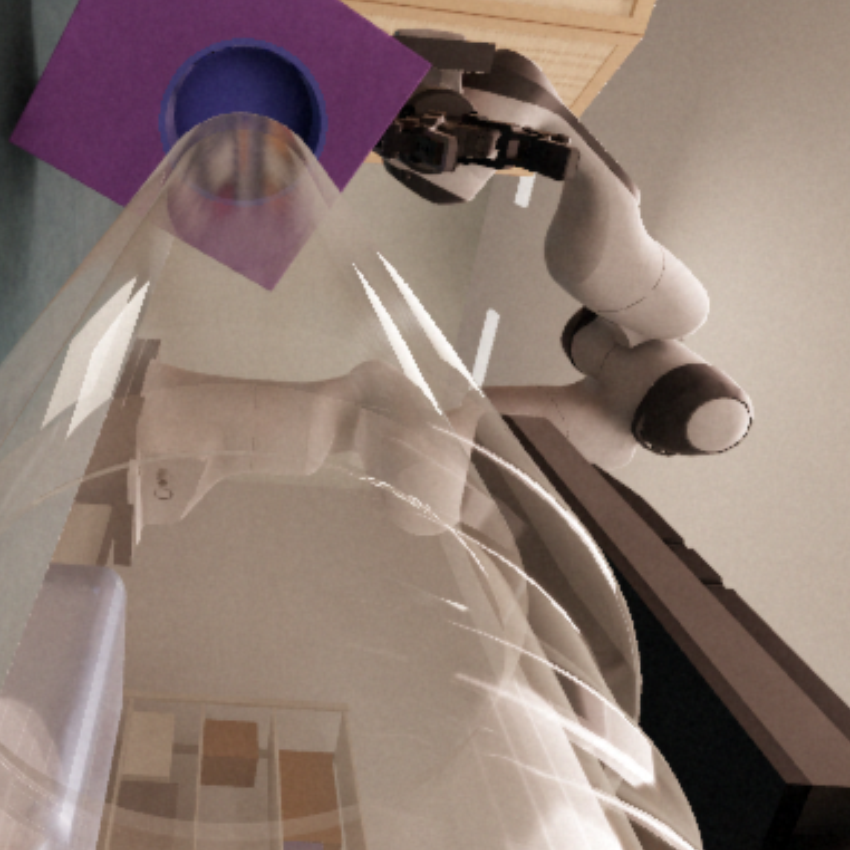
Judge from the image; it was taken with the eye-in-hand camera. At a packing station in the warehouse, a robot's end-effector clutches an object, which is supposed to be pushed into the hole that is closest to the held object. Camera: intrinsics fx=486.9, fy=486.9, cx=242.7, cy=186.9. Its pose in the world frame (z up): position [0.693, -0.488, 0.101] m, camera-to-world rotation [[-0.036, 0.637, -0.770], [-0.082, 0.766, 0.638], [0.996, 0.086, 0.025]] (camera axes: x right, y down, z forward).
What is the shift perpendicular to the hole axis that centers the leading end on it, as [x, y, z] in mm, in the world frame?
[-10.3, -22.9, -1.2]
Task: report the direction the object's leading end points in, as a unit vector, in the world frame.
[-0.91, 0.42, 0.00]
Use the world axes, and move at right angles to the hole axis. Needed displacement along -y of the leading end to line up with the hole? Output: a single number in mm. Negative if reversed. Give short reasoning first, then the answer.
Move right ≈ 1.1 mm, along [-0.04, -0.08, 1.00]
Move toward the bottom of the picture ≈ -25.1 mm, along [0.41, 0.91, 0.09]
y: 1.1 × -0.08 + -25.1 × 0.91 = -22.9 mm
Answer: 22.9
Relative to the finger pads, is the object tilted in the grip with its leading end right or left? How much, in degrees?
0°
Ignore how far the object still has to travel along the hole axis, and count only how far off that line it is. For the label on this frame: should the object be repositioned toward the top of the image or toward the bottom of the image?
Top
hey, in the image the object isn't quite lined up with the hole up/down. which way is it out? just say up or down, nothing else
down
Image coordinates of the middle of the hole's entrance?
[243, 126]
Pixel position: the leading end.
[240, 190]
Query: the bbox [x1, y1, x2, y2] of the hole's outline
[165, 45, 320, 200]
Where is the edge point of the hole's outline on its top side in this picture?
[243, 45]
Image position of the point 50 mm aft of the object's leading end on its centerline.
[239, 231]
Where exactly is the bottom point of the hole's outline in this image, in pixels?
[243, 200]
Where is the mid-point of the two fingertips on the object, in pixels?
[231, 456]
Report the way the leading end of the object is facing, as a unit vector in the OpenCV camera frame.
[0.00, -0.26, 0.97]
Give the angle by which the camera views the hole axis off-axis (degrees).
8°
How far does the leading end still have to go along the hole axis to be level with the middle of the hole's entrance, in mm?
Can't tell exactly when looking along the axis: probably 0 to 23 mm. A side view would help.
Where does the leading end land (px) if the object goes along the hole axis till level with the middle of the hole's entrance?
[240, 181]
